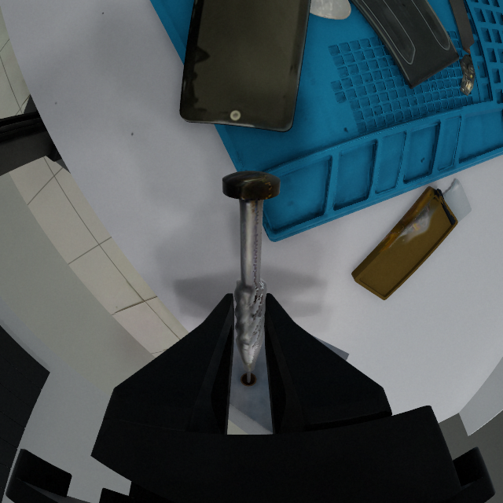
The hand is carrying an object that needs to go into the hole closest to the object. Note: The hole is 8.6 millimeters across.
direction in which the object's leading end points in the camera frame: [-0.01, 0.85, 0.53]
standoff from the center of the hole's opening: 0.7 mm
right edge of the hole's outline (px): (255, 379)
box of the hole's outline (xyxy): [241, 373, 255, 385]
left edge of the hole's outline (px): (241, 379)
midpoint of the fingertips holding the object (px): (249, 303)
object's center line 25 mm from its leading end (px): (248, 361)
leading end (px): (248, 381)
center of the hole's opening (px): (248, 379)
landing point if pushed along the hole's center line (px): (248, 381)
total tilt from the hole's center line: 0°
